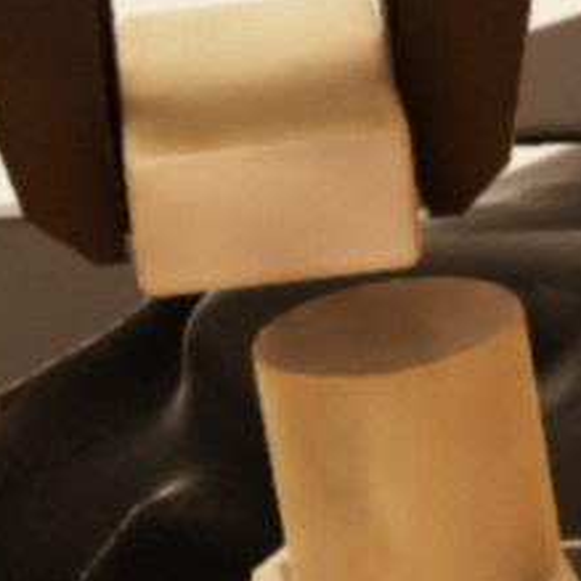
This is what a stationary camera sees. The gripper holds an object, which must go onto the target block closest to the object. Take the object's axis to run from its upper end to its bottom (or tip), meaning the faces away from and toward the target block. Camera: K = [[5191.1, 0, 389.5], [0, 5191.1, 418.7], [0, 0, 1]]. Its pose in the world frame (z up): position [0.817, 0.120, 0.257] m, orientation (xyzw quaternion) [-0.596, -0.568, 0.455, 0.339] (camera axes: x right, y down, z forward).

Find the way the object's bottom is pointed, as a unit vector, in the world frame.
[0.06, -0.05, -1.00]
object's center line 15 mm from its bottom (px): x=254, y=71

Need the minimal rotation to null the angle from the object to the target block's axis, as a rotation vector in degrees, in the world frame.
[3, 3, 0]
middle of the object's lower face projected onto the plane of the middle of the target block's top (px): x=288, y=311

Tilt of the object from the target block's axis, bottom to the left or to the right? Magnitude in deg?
left, 3°

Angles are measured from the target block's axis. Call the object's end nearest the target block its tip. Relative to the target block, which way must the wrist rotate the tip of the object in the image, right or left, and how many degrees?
Right, 3 degrees
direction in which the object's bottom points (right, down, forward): [0.10, 0.95, 0.31]

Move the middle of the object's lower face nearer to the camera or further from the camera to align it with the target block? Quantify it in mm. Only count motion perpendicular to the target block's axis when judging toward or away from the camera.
nearer, 9.8 mm

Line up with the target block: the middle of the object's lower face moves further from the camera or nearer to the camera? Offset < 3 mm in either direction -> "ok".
nearer

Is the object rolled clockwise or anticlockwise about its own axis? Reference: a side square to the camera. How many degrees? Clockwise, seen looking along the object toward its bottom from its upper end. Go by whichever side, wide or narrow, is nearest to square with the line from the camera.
anticlockwise, 1°
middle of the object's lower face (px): x=269, y=206

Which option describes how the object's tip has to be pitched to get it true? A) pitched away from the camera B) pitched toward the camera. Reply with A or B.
A

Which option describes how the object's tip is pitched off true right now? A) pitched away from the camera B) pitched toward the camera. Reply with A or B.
B
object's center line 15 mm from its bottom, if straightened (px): x=246, y=74
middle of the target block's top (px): x=387, y=325

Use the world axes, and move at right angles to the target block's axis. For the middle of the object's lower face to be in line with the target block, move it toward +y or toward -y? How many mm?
+y, 11.3 mm
